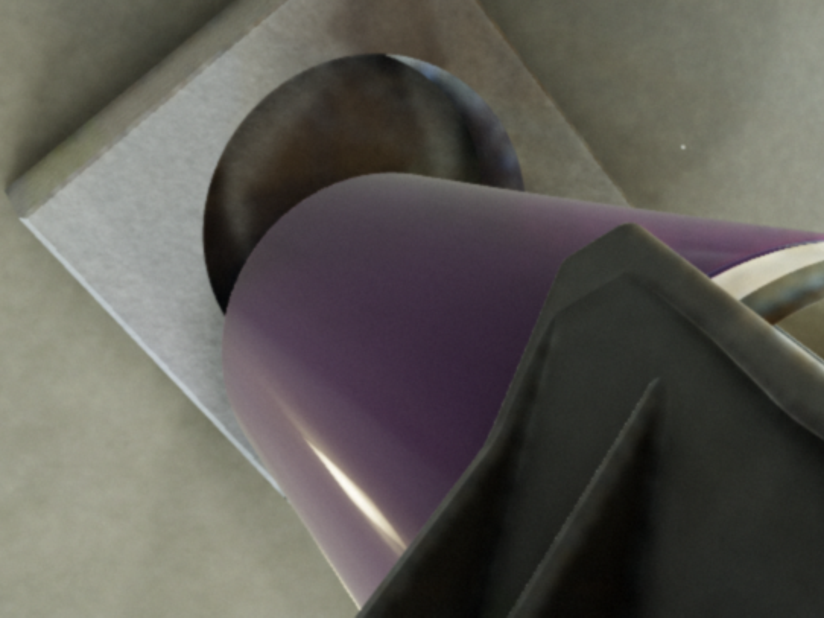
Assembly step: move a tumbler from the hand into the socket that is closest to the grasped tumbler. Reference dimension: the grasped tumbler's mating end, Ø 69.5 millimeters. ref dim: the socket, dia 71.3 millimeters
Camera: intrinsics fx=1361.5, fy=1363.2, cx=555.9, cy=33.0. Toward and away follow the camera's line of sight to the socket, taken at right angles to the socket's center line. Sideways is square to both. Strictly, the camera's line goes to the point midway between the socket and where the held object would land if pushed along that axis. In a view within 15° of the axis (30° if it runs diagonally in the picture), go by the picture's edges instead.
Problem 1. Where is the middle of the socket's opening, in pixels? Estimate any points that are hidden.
[372, 221]
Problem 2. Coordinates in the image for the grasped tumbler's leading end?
[380, 332]
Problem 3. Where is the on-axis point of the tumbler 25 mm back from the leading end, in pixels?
[424, 360]
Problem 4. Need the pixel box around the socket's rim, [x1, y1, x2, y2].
[203, 54, 524, 389]
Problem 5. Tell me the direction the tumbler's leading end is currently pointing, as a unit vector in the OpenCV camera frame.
[-0.45, -0.02, 0.89]
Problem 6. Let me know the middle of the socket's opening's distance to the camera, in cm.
29.4 cm
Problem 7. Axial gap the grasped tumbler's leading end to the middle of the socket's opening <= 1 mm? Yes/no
no
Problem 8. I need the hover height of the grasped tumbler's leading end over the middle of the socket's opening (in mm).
5.7
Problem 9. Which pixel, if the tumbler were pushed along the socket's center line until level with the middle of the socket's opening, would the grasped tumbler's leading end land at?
[371, 326]
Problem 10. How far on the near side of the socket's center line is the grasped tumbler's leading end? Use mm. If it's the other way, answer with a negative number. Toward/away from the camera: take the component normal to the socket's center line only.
-12.5
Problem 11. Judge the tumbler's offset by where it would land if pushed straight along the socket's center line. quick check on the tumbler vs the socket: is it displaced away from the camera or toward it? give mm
away from the camera, 12.5 mm
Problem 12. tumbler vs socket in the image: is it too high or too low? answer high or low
low
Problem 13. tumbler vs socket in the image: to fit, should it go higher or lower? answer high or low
high
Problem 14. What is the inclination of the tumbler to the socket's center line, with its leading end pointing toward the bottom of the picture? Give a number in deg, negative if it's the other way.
1.6
